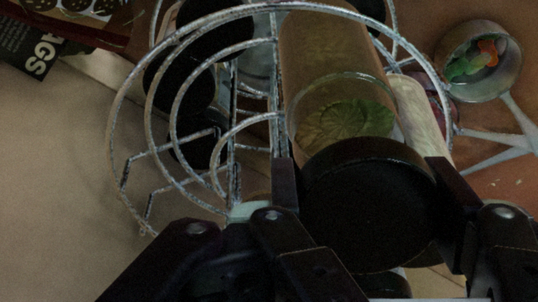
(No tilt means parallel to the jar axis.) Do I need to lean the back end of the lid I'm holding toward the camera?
No.
